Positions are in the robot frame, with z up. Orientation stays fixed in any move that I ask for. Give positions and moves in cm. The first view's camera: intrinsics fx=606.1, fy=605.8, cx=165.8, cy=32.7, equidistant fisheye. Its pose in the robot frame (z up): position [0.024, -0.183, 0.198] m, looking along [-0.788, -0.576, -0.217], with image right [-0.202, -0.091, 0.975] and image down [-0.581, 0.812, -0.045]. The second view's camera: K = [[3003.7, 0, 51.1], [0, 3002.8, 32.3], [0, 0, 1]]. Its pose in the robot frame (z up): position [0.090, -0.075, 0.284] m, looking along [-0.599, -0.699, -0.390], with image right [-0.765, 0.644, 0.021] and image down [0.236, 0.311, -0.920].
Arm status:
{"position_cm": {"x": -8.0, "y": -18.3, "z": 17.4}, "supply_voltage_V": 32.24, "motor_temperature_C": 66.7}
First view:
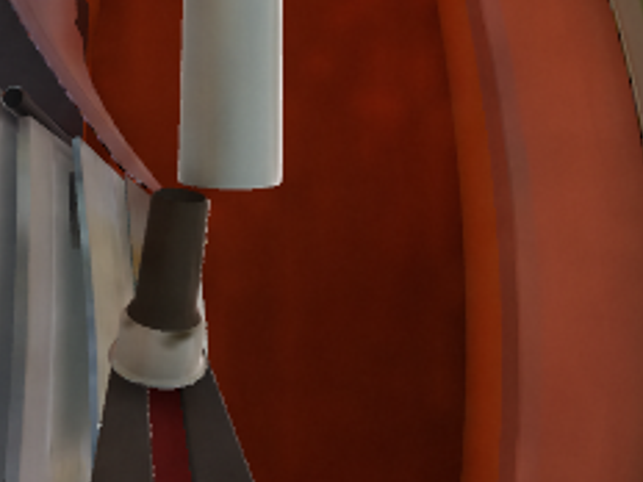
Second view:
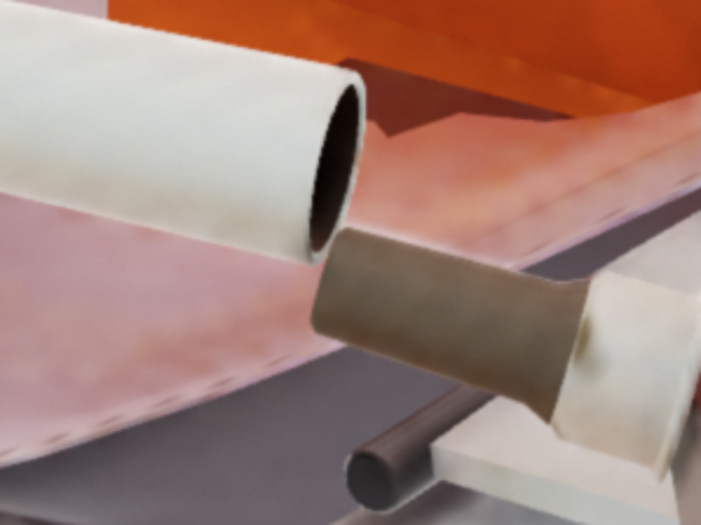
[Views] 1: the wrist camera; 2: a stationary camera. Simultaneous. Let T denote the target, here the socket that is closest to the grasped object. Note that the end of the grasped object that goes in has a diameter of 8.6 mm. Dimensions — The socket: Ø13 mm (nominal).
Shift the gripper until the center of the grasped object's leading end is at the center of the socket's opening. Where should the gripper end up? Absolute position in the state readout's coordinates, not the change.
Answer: {"x": -8.5, "y": -18.7, "z": 18.0}
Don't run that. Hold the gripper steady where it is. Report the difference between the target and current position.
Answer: {"x": 0.0, "y": 0.0, "z": 0.0}
